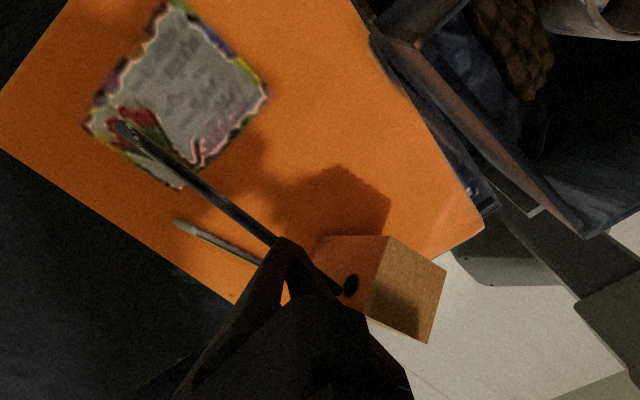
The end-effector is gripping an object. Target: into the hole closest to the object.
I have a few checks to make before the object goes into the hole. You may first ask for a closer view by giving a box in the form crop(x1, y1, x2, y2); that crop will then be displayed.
crop(300, 250, 400, 350)
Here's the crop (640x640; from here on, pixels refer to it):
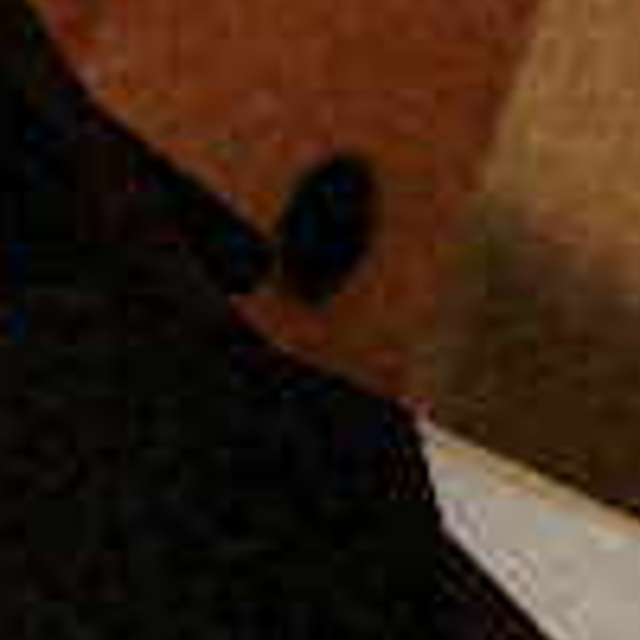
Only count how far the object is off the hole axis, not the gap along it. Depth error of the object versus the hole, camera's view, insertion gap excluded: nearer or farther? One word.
nearer
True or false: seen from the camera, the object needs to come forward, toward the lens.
False
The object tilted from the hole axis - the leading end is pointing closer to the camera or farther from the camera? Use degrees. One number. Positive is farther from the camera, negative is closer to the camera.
-11
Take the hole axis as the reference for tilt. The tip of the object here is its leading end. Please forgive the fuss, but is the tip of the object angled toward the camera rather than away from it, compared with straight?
Yes
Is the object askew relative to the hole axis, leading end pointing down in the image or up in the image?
Down
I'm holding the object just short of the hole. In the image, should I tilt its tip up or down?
Up
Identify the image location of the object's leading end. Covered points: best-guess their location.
[260, 276]
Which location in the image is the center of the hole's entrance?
[324, 227]
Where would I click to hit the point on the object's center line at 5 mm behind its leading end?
[213, 240]
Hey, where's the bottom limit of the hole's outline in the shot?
[294, 295]
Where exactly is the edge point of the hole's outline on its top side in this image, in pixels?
[354, 160]
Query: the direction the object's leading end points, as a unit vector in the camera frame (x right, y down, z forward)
[0.77, 0.62, 0.15]
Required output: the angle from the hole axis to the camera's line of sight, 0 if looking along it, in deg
56
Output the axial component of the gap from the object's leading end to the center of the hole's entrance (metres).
0.0048
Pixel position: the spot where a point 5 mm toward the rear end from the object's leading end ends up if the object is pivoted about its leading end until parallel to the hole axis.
[213, 252]
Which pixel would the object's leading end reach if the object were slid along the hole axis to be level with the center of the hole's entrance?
[305, 298]
